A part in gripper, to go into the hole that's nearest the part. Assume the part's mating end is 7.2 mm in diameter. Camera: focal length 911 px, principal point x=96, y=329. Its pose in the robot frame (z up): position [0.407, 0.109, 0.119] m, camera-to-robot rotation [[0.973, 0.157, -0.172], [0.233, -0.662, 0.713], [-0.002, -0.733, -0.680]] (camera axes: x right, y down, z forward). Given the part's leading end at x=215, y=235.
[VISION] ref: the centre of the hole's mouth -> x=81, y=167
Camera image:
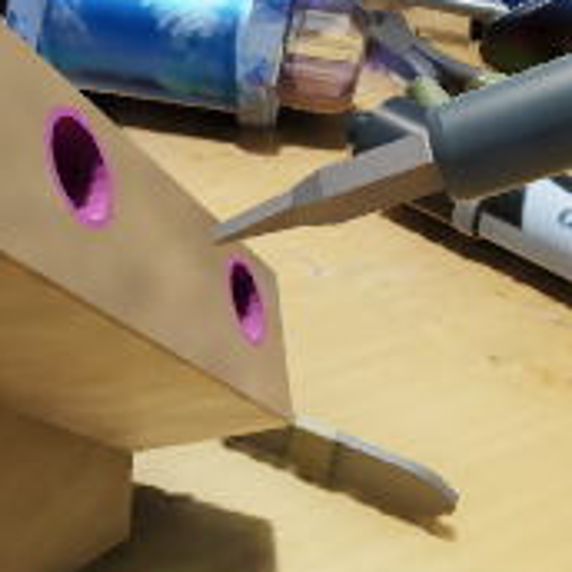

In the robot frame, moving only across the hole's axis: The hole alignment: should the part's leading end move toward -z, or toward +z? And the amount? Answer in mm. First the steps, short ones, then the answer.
Move toward the bottom of the picture ≈ -8.8 mm, along [0.43, -0.47, -0.77]
Move further from the camera ≈ 4.5 mm, along [0.23, 0.88, -0.41]
z: -8.8 × -0.77 + 4.5 × -0.41 = 4.9 mm
Answer: 4.9 mm +z
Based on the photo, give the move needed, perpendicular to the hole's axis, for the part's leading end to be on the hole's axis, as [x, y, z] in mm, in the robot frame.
[-2.8, 8.1, 5.0]
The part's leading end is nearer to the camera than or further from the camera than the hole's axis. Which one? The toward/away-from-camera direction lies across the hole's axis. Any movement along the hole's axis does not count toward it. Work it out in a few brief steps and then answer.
Leading end at x=215, y=235, hole at x=81, y=167
Gap along the axis ≈ 11.7 mm
Pushed straight in, it lands at x=90, y=271
Its miss has a component of 23.5 px nearer to the camera
Scale that way ≈ 5.28 px/mm
Offset = 23.5 / 5.28 = 4.5 mm
Answer: nearer
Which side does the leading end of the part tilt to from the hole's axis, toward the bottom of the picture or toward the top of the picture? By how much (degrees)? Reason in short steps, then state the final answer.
Leading end at x=215, y=235
20 mm back along its center line: x=477, y=145
If it were straight, that would be at x=480, y=157
The difference has a component of 12.4 px toward the top of the picture
At about 14.53 px/mm, that's 12.4 / 14.53 = 0.9 mm
Its back end leans asin(0.9 / 20) = 3° that way, so its leading end points toward the bottom of the picture
Answer: 3 deg down
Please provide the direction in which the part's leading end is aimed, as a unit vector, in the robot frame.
[-0.86, -0.02, -0.51]
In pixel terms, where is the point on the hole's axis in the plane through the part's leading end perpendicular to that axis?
x=201, y=124
